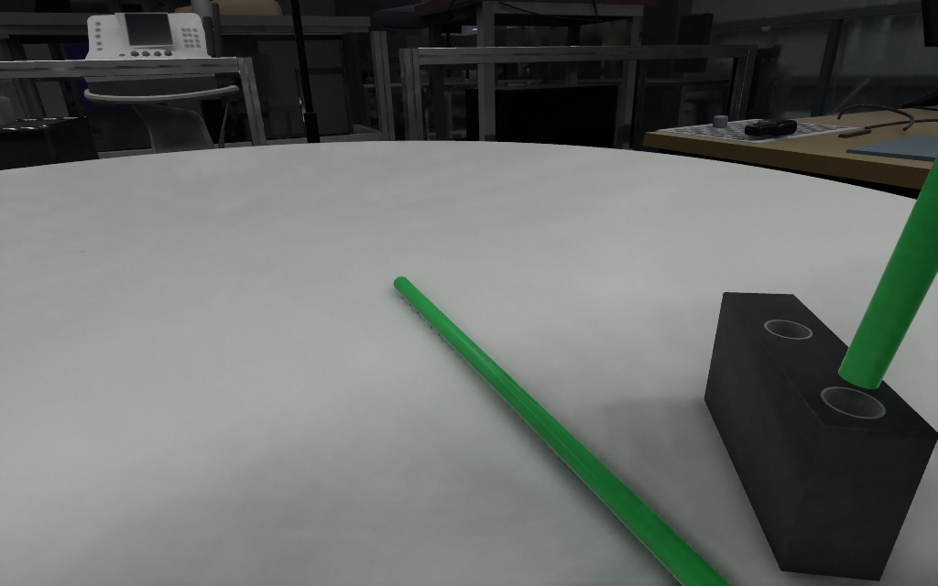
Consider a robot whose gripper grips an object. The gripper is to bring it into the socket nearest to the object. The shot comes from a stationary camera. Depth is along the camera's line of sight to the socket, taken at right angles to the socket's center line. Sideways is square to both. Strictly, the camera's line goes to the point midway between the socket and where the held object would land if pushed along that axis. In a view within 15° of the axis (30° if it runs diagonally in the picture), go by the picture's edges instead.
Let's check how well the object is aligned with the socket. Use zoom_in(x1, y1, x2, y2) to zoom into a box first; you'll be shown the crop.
zoom_in(718, 230, 938, 450)
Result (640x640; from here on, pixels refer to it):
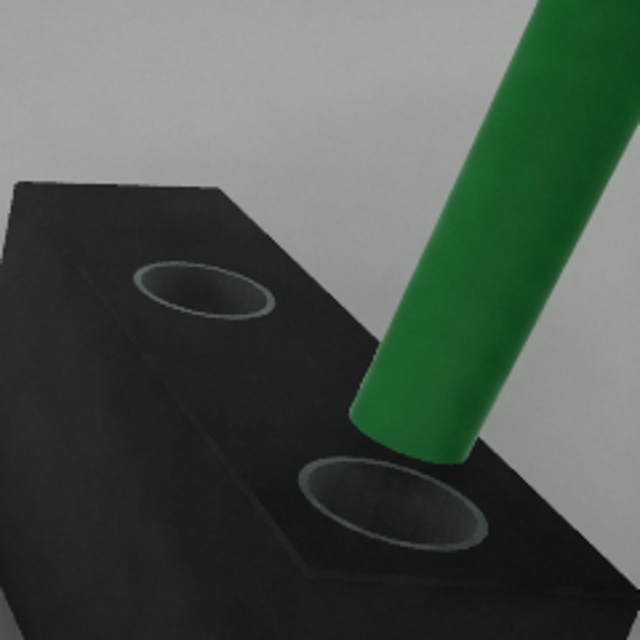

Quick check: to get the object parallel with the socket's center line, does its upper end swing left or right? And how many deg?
Left, 6°
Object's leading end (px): (407, 433)
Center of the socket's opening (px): (391, 501)
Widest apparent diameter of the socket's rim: 177 px
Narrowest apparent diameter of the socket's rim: 69 px
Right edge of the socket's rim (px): (479, 528)
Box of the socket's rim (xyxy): [307, 461, 477, 545]
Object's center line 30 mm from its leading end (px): (591, 58)
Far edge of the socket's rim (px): (401, 469)
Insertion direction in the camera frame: [0.03, 0.92, 0.40]
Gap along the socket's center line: 6.0 mm
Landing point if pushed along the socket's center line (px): (385, 500)
